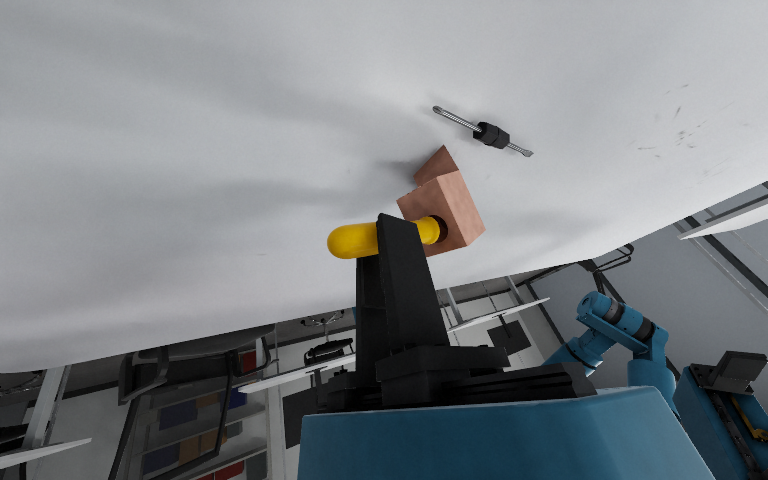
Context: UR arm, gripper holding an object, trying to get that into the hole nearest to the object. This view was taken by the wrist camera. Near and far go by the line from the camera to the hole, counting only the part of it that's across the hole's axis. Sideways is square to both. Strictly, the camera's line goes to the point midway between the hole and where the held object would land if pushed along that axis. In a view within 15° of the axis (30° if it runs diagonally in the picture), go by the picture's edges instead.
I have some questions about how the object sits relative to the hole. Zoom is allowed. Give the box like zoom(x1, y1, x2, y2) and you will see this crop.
zoom(320, 180, 450, 310)
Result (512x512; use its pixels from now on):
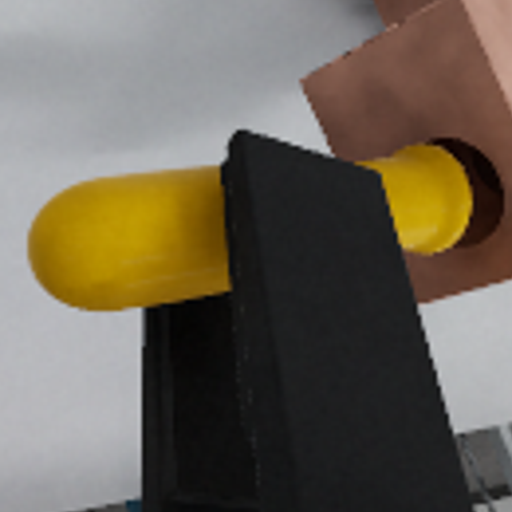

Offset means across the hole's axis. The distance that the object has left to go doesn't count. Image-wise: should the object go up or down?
Down

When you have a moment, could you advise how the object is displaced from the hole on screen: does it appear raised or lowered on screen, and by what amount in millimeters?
Raised, 1.2 mm

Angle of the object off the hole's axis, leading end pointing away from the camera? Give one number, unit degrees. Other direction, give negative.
-2

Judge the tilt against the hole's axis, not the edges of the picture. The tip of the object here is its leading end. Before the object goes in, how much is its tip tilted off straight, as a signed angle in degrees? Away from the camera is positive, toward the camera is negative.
-2°
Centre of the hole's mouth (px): [450, 193]
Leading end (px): [430, 198]
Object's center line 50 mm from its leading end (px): [204, 230]
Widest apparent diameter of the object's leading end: 109 px
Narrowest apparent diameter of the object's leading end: 85 px
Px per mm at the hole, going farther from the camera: 4.8
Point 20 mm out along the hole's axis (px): [390, 229]
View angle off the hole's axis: 34°
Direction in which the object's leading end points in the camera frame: [0.76, -0.12, 0.64]
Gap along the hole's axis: 3.3 mm
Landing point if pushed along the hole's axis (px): [439, 192]
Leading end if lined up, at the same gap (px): [441, 198]
